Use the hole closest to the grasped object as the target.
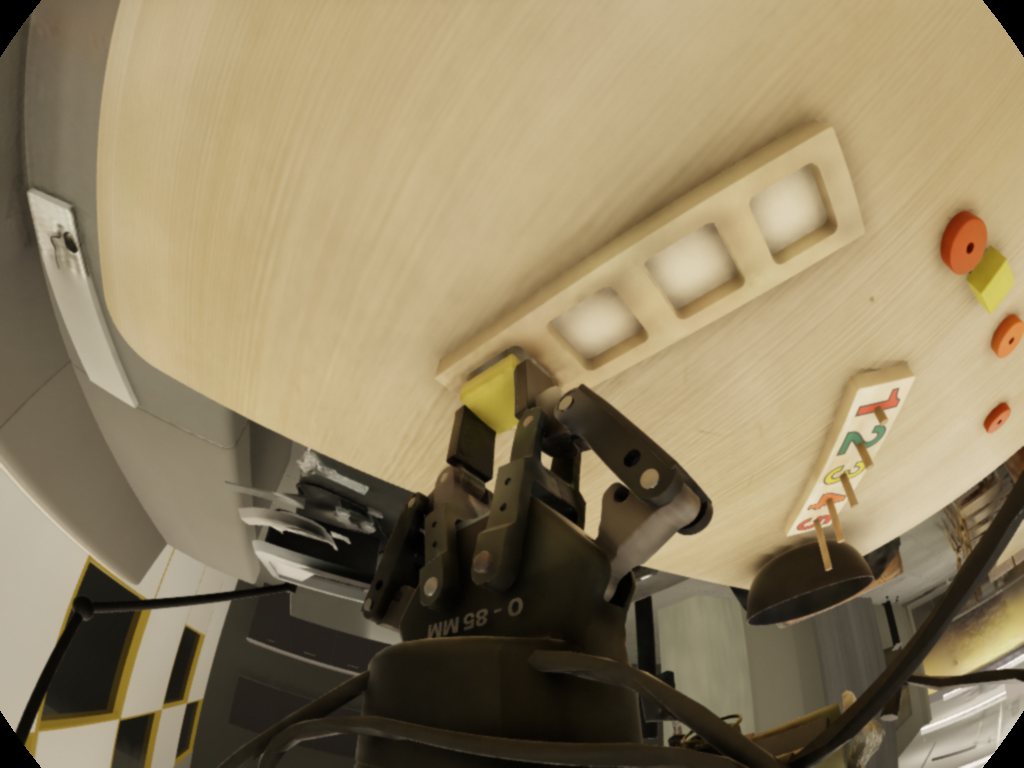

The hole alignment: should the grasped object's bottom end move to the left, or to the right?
right
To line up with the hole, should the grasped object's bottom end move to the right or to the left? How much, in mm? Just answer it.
3.8 mm right
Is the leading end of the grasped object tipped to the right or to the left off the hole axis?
left
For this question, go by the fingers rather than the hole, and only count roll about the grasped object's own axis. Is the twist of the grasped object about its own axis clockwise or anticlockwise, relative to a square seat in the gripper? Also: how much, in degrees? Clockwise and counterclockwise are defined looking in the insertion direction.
6° clockwise
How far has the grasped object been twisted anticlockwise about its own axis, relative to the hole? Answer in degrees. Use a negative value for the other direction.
-4
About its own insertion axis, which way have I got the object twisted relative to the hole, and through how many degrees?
Clockwise, through 4 degrees.
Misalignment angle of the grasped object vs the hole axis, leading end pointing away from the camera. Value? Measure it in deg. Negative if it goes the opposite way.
8
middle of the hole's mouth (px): [513, 382]
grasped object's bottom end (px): [505, 389]
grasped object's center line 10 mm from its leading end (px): [504, 402]
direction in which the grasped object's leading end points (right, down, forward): [0.02, -0.60, 0.80]
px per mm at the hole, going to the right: 2.0
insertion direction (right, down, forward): [0.06, -0.70, 0.71]
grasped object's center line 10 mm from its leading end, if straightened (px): [503, 404]
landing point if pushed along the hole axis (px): [506, 380]
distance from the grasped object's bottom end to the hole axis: 3.9 mm
